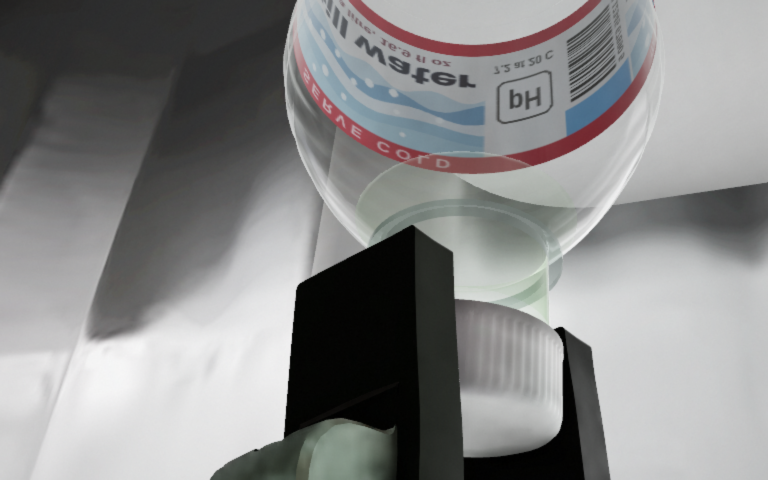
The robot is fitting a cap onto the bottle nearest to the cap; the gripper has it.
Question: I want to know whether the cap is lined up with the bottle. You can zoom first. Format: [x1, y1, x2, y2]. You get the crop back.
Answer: [230, 80, 630, 480]
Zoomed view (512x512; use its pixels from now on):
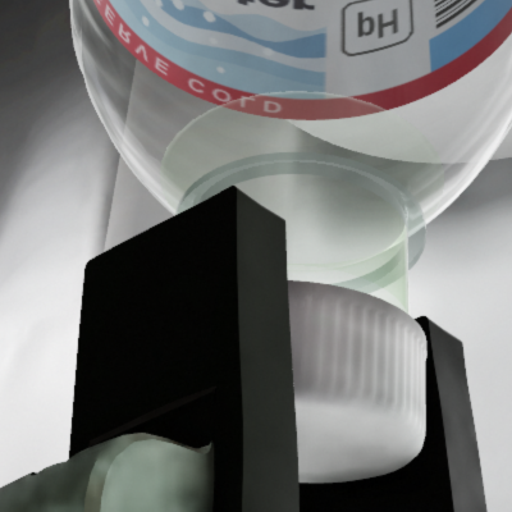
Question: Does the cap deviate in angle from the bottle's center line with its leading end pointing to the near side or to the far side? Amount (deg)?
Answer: near side, 4.2°
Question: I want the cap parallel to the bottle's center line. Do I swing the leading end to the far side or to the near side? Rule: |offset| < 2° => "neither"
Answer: far side
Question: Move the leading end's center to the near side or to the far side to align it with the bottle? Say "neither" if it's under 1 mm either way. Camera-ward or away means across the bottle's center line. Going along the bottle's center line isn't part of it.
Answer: neither
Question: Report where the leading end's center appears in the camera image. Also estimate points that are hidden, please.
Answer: [293, 341]
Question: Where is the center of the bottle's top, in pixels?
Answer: [298, 240]
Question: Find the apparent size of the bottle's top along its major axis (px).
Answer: 252 px
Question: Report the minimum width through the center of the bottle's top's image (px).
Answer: 141 px
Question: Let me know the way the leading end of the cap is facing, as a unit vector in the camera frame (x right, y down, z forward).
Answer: [0.10, -0.85, 0.52]
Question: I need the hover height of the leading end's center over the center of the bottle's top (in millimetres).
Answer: 12.5 mm
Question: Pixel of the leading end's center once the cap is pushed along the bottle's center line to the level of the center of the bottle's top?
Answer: [298, 242]
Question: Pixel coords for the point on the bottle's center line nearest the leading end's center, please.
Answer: [294, 339]
